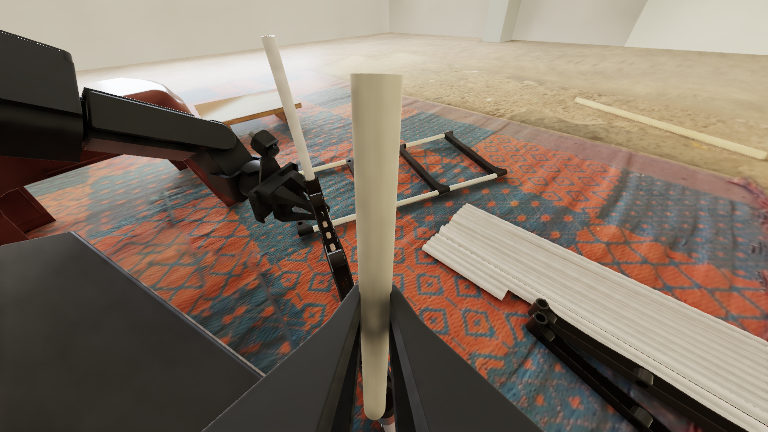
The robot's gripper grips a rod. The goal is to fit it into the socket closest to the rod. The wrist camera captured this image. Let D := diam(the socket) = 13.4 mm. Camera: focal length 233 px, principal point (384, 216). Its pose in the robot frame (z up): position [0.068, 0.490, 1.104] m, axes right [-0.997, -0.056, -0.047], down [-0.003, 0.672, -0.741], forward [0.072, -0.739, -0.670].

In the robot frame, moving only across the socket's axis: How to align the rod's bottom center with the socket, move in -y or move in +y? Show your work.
Move right ≈ 6.0 mm, along [-1.00, -0.06, 0.00]
Move down in the image ≈ -4.5 mm, along [-0.06, 1.00, 0.00]
y: 6.0 × -0.06 + -4.5 × 1.0 = -4.9 mm
=> -y

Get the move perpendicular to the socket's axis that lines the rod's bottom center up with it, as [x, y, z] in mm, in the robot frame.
[-5.8, -4.8, 0.0]

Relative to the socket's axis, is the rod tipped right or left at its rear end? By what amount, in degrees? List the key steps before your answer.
Bottom at (374, 406)
50 mm back along its center line: (374, 361)
If it were straight, that would be at (366, 386)
The difference has a component of 6.8 px right
At about 2.01 px/mm, that's 6.8 / 2.01 = 3.4 mm
Its rear end leans asin(3.4 / 50) = 4° that way, so its bottom points left
=> Right, 4°

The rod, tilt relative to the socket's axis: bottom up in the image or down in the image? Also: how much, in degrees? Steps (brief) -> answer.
Bottom at (374, 406)
50 mm back along its center line: (374, 361)
If it were straight, that would be at (366, 386)
The difference has a component of 26.2 px up in the image
At about 2.36 px/mm, that's 26.2 / 2.36 = 11.1 mm
Its rear end leans asin(11.1 / 50) = 13° that way, so its bottom points down in the image
=> Down, 13°

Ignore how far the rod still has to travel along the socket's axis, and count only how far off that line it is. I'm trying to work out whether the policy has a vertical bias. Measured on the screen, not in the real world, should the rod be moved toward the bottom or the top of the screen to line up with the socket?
Top

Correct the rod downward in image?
No

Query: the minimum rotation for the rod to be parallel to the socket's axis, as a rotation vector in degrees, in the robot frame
[-13, 3, 0]

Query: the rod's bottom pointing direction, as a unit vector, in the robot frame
[0.06, 0.23, -0.97]
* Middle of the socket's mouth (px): (384, 398)
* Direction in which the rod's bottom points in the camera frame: [-0.02, 0.87, 0.49]
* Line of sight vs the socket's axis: 10°
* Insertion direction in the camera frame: [0.05, 0.74, 0.67]
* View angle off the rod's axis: 21°

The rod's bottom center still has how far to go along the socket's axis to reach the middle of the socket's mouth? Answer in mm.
Hard to tell when looking along the axis: probably 0 to 13 mm. A look from the side would help.
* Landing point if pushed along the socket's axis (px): (374, 407)
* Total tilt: 13°
